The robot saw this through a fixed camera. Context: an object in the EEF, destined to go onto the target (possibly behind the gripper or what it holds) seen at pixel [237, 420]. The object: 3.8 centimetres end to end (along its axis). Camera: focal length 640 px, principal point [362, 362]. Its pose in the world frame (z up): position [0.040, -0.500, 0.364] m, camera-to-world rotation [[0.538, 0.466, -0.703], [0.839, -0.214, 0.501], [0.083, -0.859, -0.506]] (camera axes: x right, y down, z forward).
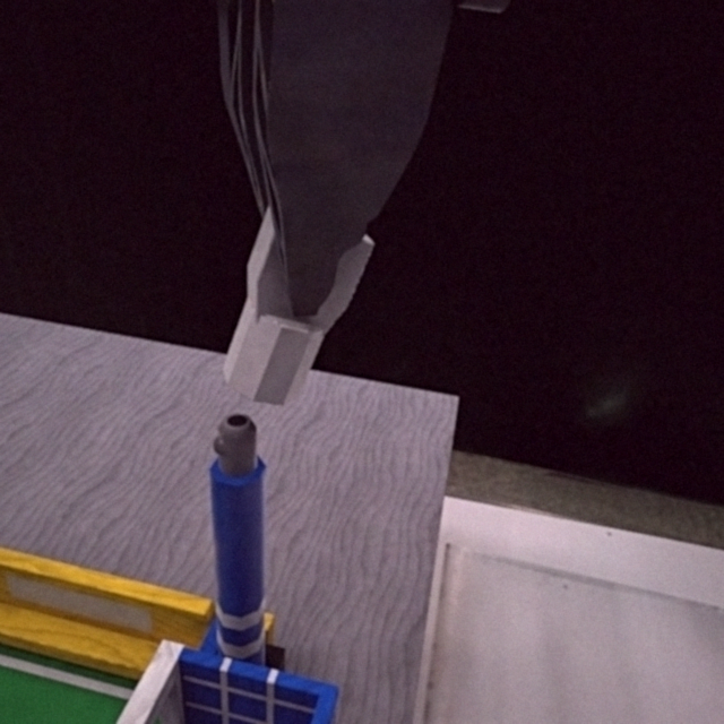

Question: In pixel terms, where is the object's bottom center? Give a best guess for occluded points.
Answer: [260, 384]

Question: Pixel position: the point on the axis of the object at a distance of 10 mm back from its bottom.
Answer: [275, 344]

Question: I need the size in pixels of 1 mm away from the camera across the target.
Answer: 2.7

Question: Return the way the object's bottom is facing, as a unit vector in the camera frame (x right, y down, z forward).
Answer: [-0.38, 0.85, 0.37]

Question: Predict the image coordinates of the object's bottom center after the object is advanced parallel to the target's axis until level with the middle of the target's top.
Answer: [260, 417]

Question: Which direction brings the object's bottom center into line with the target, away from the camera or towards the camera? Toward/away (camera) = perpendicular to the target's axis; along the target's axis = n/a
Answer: Towards

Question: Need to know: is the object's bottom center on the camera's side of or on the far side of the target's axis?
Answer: Far side

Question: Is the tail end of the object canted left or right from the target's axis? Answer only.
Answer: Right

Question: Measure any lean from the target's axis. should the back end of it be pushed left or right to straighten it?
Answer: left

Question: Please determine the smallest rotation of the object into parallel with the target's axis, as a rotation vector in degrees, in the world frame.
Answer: [18, -4, 0]

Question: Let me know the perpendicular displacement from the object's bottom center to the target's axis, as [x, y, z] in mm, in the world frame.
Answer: [-1.0, -5.0, 0.0]

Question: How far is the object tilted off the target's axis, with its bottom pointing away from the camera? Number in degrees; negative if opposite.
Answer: -4

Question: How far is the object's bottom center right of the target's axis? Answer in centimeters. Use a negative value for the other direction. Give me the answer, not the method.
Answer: 0.50

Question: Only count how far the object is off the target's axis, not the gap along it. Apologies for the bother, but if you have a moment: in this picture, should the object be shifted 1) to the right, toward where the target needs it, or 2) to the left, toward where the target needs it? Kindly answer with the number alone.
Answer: 2
